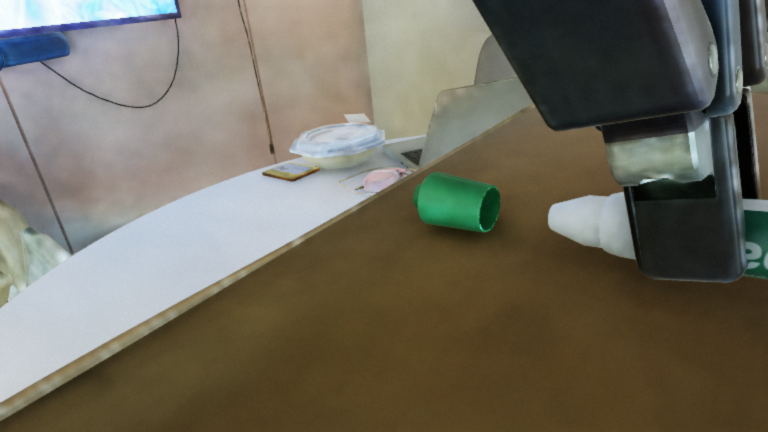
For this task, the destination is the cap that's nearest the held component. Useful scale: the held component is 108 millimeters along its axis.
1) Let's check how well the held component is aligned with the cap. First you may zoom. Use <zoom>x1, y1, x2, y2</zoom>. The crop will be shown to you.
<zoom>430, 110, 640, 320</zoom>
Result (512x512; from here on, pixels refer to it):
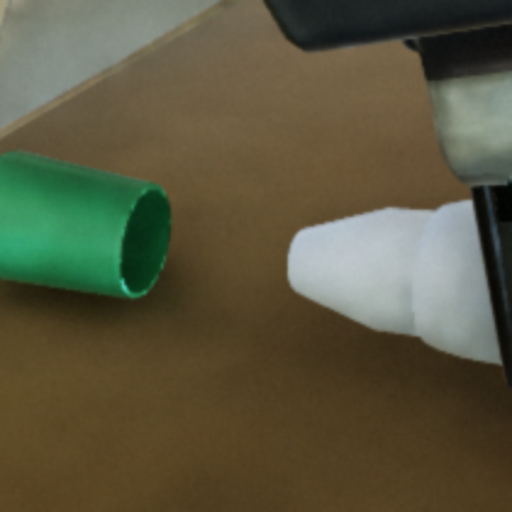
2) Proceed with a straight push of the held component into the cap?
Not yet. Tilt the held component's tail end 4° down in the image and 9° farther from the camera, pivoting on its leading end. Shift the held component 1 mm down in the image and 4 mm farther from the camera. Then slide it straight in.
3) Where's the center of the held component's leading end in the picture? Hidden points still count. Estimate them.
(303, 260)
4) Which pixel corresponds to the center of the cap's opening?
(145, 241)
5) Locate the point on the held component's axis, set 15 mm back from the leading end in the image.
(427, 273)
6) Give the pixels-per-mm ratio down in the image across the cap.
7.3
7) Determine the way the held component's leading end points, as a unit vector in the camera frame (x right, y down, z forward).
[-0.69, -0.10, 0.71]
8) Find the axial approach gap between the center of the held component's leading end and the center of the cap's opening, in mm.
23 mm
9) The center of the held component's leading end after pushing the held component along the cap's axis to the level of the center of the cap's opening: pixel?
(136, 228)
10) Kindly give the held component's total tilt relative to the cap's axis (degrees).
10°
